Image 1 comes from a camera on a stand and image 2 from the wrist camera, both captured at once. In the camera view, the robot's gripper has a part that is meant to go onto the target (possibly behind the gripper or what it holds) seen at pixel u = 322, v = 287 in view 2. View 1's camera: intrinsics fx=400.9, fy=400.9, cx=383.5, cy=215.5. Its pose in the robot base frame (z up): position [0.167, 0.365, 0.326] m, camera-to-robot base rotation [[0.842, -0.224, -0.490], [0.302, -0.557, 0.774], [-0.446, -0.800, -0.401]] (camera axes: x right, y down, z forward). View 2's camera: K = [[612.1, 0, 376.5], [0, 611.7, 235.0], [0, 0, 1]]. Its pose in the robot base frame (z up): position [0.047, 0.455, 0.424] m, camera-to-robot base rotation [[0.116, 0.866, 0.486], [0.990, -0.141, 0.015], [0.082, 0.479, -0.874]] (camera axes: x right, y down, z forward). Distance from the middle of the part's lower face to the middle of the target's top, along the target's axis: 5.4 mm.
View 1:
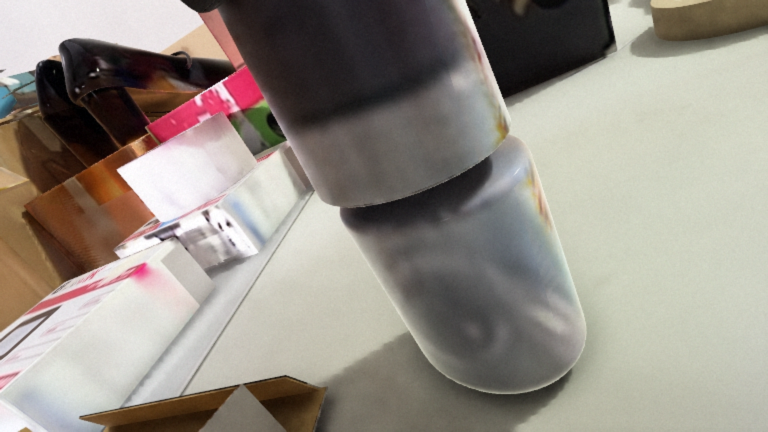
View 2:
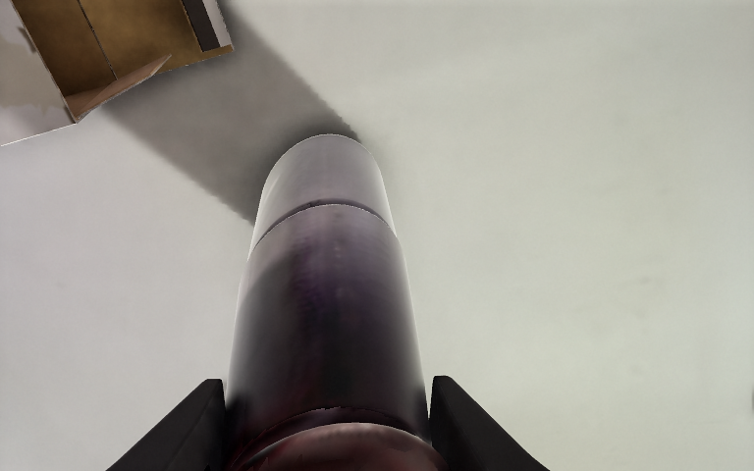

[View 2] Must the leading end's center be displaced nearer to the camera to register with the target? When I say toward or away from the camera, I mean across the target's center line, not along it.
no

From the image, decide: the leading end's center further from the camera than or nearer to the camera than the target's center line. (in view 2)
nearer
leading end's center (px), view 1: [404, 155]
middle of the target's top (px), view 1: [421, 174]
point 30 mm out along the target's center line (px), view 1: [357, 43]
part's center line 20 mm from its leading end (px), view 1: [362, 68]
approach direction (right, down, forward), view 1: [0.45, 0.80, 0.40]
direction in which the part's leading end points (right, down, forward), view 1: [0.43, 0.80, 0.41]
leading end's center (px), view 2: [322, 293]
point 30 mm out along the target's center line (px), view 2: [323, 366]
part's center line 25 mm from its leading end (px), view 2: [323, 361]
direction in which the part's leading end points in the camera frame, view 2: [-0.09, -0.49, 0.87]
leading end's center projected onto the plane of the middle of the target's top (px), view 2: [322, 281]
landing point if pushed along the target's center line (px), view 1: [414, 176]

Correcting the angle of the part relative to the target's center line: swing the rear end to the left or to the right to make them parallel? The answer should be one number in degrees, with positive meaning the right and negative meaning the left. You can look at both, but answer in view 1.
-0.7

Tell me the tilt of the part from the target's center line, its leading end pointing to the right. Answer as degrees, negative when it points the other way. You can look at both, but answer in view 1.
-0.7
